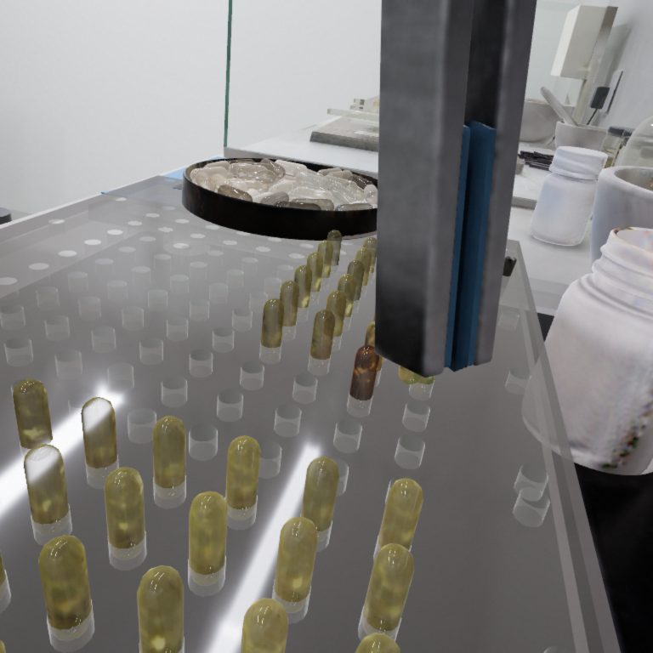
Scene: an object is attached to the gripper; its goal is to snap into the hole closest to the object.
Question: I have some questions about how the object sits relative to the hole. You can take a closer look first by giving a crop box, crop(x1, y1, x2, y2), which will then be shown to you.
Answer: crop(370, 340, 470, 440)
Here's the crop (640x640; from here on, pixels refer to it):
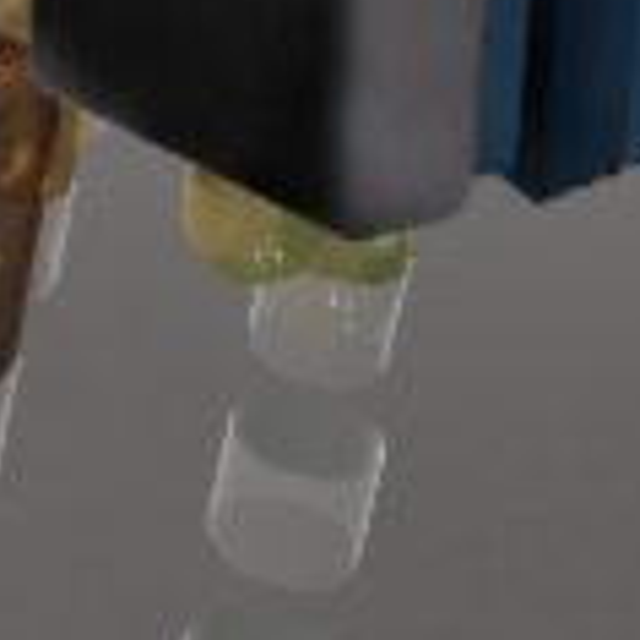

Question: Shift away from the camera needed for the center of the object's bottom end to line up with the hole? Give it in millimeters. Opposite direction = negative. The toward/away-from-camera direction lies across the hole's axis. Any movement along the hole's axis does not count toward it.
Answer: -3.2

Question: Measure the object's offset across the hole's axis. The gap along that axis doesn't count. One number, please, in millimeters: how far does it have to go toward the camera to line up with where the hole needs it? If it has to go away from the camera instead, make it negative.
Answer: +3.2 mm

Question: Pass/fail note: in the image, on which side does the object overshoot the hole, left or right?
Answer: Left

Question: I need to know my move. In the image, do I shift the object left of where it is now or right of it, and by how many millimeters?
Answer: Right of it, 4.0 mm

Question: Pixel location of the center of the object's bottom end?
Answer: [243, 274]

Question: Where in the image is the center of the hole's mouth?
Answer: [307, 432]

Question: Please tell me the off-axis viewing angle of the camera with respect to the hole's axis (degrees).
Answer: 57°

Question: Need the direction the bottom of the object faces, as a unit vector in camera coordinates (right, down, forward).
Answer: [-0.12, 0.89, 0.45]

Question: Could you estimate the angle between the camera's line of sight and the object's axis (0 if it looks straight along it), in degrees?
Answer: 59°

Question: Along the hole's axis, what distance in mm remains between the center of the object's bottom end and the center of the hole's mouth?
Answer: 4.7 mm

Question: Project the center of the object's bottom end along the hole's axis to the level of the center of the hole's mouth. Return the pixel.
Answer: [222, 368]
